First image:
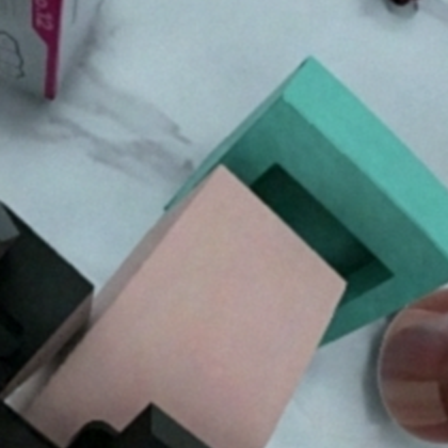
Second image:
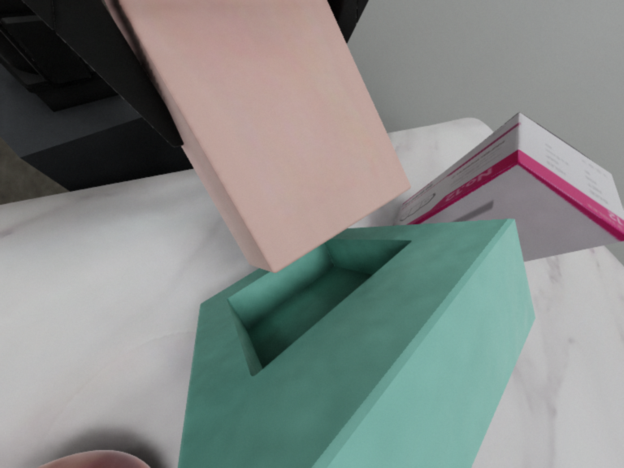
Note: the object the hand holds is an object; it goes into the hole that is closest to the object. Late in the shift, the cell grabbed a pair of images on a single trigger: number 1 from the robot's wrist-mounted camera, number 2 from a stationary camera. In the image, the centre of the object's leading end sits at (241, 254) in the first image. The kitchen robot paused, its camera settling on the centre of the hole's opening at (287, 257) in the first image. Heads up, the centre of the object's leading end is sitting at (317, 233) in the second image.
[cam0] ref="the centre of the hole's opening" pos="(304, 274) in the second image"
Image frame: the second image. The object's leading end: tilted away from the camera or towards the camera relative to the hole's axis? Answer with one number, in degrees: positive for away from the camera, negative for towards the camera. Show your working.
If it were straight, the object would be seen about 77° from end-on
It's seen about 84° from end-on
Its back end leans 84 - 77 = 7° away from the camera, so its leading end points towards the camera
Answer: -7
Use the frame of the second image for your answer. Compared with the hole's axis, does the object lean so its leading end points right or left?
Right
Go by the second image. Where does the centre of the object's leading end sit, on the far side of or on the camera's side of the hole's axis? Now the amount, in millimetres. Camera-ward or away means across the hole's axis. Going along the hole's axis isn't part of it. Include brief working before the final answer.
The second image: leading end at (317, 233), hole at (304, 274)
The first image: leading end at (241, 254), hole at (287, 257)
Let g be the gap along the axis, d the offset away from the second image's camera, and s the offset to the right in the second image
s ≈ 12.9 mm
In the second image it looks 13.5 mm out along the axis: 0.93 g + 0.37 d - 0.03 s = 13.5
In the first image it looks -15.8 mm across the axis (right is positive): -0.7 d - 0.71 s = -15.8
Solving: g = 11.2 mm, d = 9.5 mm
Answer: 9.5 mm to the far side
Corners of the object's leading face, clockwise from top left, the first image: (148, 228), (221, 161), (349, 283), (255, 323)
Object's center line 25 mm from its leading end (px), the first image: (208, 304)
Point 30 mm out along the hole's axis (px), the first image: (259, 313)
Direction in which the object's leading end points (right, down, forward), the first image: [0.52, -0.64, 0.57]
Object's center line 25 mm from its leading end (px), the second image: (291, 183)
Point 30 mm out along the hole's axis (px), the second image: (270, 208)
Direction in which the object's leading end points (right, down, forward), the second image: [0.47, 0.88, 0.10]
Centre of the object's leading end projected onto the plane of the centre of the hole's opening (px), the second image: (327, 254)
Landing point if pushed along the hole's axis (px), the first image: (252, 235)
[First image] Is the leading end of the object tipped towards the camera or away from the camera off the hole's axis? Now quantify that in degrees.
7° towards
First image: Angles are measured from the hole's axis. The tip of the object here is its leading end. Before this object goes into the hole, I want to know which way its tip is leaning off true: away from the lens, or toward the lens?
Toward the lens
